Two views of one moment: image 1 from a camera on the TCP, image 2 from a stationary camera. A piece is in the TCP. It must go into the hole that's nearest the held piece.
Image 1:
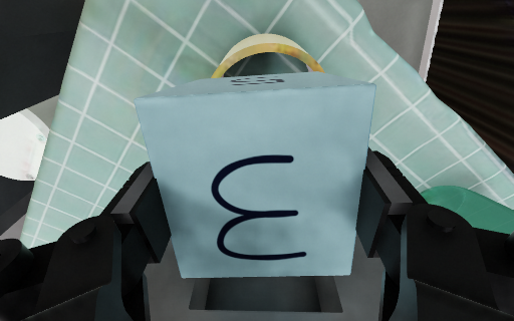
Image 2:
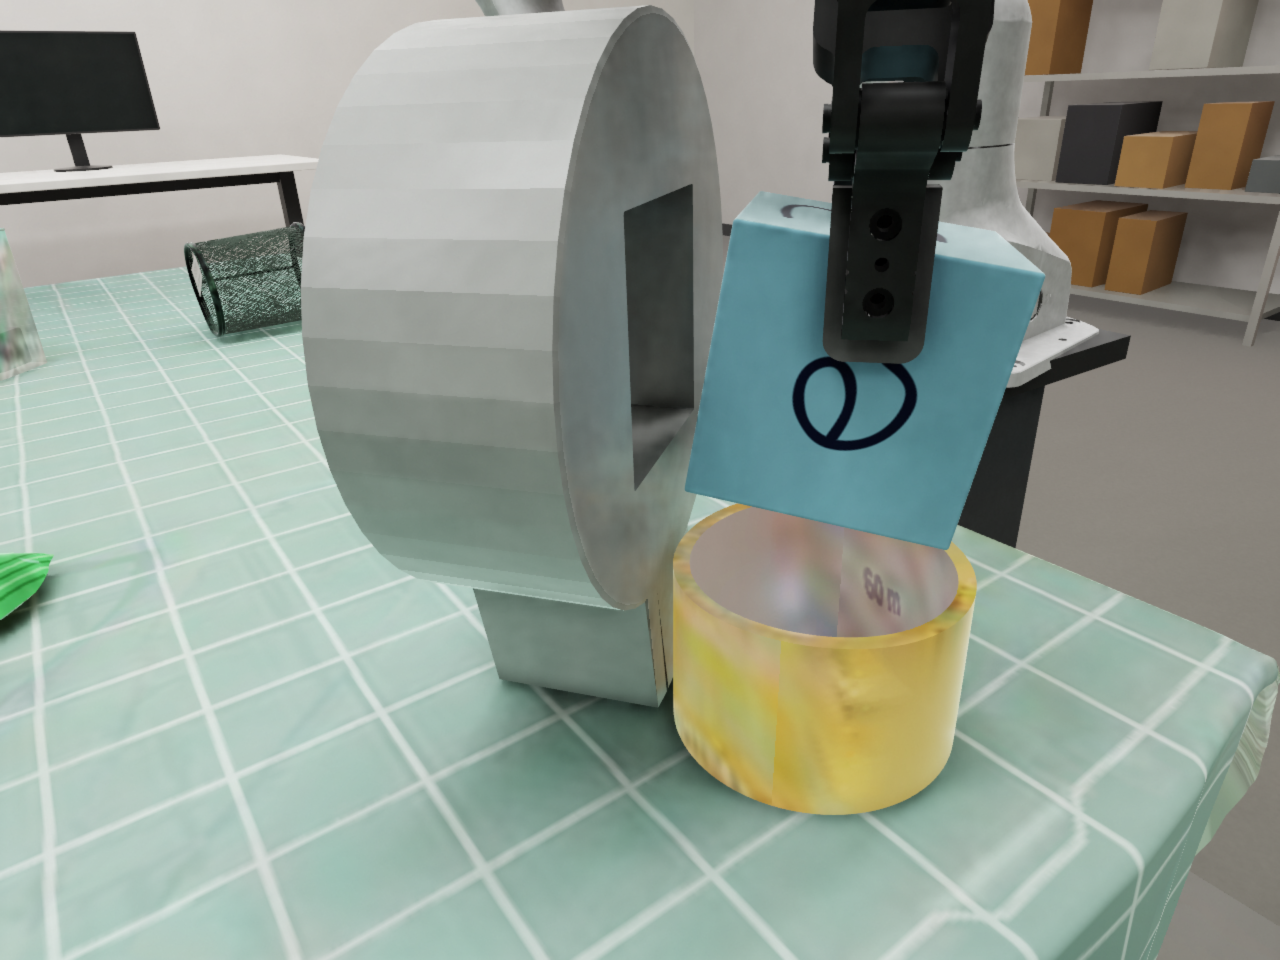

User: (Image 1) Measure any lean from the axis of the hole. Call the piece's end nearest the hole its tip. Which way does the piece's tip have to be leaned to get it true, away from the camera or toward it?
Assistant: Away
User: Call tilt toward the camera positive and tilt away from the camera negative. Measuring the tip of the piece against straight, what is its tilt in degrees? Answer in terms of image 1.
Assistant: +10°
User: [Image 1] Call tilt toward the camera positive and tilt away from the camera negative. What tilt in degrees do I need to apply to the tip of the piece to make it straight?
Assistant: -10°
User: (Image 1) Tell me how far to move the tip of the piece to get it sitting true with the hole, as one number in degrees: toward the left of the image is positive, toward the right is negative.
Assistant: 5°
